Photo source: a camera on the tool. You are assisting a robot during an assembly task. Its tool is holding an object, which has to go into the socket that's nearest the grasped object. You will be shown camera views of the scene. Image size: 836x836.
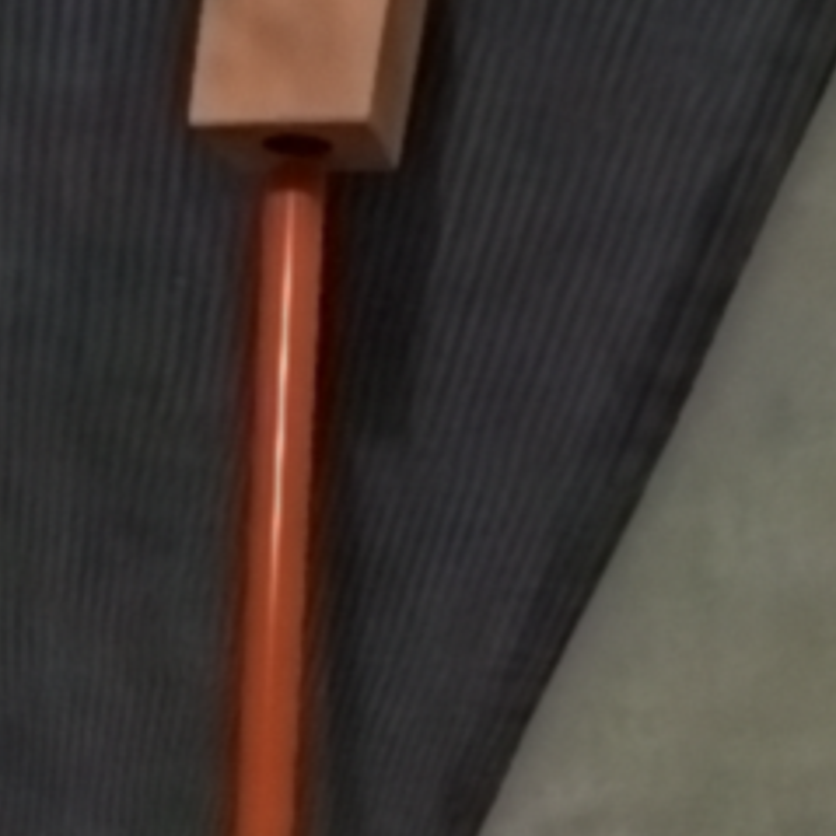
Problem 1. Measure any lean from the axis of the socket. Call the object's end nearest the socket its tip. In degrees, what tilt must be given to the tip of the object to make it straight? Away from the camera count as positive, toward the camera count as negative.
-10°
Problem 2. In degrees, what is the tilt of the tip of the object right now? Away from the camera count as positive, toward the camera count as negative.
+10°
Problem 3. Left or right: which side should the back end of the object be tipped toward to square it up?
Left
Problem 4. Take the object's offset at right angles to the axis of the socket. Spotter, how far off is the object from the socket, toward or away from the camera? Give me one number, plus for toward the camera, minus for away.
-7 mm
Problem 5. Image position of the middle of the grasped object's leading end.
(295, 171)
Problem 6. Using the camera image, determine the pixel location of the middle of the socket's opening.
(297, 145)
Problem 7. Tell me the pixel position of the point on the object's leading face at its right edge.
(324, 170)
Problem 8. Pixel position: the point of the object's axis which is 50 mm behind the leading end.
(277, 542)
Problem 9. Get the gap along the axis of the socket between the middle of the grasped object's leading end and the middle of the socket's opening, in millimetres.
1 mm
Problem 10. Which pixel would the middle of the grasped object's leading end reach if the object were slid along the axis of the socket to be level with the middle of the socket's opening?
(296, 161)
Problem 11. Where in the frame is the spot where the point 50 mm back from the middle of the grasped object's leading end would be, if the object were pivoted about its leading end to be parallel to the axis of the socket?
(239, 542)
